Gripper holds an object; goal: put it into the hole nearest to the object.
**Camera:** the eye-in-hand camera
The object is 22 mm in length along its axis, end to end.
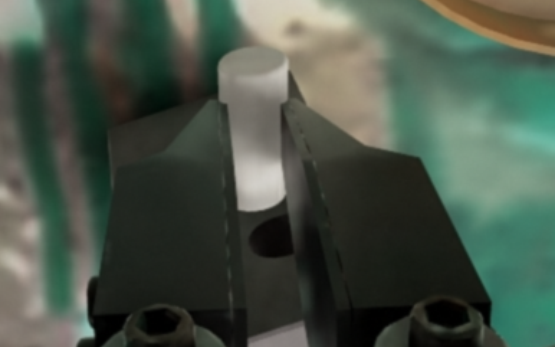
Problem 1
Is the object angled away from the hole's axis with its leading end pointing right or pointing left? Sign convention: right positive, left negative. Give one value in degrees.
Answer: -11

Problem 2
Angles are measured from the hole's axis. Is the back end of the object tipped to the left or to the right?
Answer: right

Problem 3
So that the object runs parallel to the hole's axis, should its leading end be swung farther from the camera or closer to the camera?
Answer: closer

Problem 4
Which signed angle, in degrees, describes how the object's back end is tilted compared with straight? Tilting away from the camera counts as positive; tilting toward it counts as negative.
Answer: -2°

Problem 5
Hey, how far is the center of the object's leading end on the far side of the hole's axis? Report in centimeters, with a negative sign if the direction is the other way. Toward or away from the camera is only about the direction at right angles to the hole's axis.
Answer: -0.23

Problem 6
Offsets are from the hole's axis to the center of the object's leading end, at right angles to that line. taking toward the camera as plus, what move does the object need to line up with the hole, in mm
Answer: -2.3 mm
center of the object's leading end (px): (254, 194)
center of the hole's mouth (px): (285, 234)
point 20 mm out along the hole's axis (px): (250, 125)
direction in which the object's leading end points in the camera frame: [0.08, 0.89, 0.44]
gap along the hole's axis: 1.02 cm
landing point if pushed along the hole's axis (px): (272, 248)
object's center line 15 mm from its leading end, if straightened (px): (226, 108)
